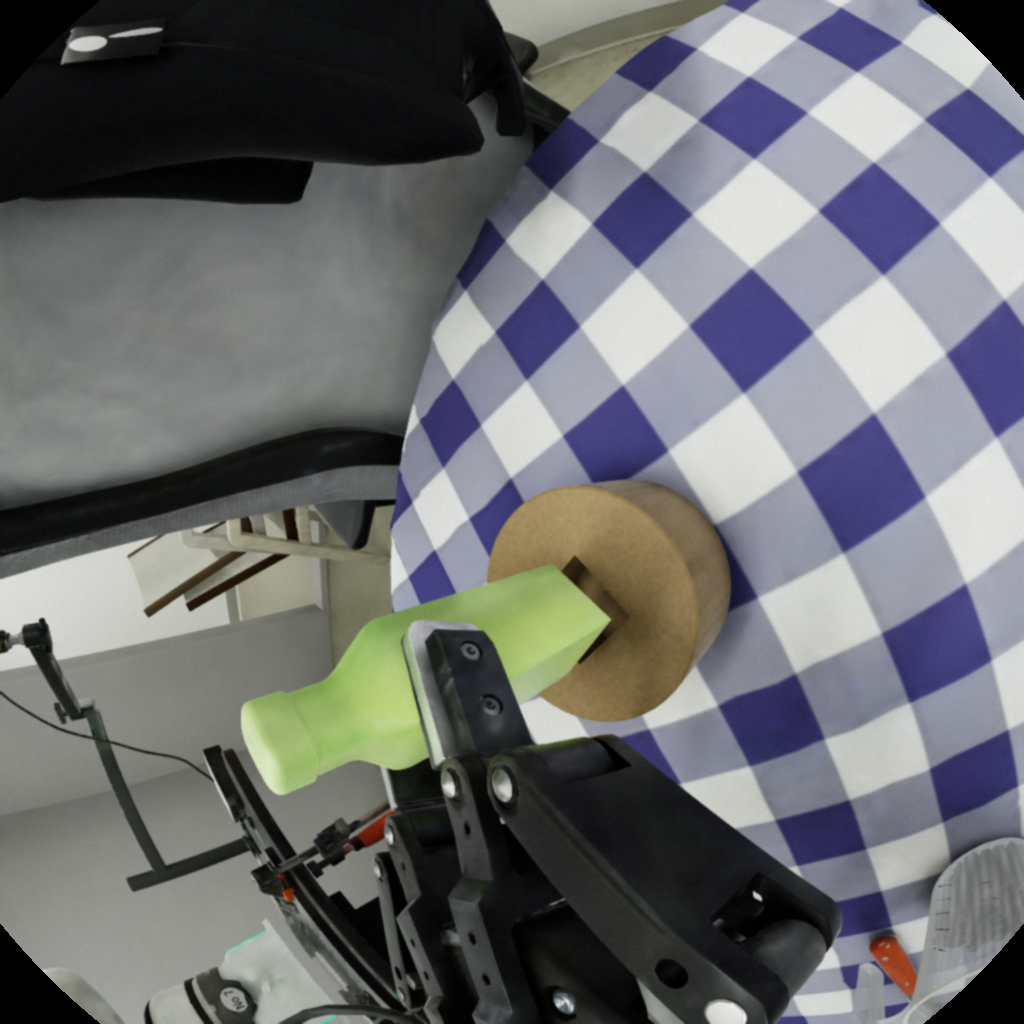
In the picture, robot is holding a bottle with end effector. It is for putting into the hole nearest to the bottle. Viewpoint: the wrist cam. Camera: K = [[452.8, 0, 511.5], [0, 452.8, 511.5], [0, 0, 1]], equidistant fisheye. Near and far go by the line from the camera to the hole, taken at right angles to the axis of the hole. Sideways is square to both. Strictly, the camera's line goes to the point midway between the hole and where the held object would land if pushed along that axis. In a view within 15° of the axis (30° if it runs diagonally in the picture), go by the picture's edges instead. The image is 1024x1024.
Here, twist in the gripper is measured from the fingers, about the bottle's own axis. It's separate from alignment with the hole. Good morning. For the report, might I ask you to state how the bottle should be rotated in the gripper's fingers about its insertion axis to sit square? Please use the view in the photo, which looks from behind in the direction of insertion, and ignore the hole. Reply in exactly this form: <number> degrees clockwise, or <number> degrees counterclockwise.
3.3 degrees clockwise
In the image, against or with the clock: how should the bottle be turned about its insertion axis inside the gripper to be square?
with the clock
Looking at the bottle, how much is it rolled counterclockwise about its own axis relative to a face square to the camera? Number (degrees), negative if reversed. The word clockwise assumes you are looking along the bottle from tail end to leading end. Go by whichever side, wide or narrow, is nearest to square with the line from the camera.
21.2
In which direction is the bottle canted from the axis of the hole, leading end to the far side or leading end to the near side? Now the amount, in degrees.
Far side, 0.5 degrees
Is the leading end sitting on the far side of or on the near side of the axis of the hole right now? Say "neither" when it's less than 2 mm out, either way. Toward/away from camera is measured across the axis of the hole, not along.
Near side
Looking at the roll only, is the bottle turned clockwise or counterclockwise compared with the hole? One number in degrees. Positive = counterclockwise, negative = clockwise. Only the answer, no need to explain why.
6.0
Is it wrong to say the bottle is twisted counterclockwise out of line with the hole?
No
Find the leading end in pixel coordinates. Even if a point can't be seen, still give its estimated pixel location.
(563, 618)
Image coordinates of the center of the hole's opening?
(577, 611)
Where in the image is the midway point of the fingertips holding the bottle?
(420, 661)
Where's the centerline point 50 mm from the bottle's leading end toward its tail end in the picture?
(472, 664)
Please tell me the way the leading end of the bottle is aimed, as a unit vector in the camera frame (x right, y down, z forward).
[0.64, -0.11, 0.76]
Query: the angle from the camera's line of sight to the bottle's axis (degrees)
38.3 degrees
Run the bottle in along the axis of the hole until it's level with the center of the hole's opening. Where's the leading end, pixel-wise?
(581, 608)
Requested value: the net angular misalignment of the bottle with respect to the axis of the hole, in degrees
0.5 degrees
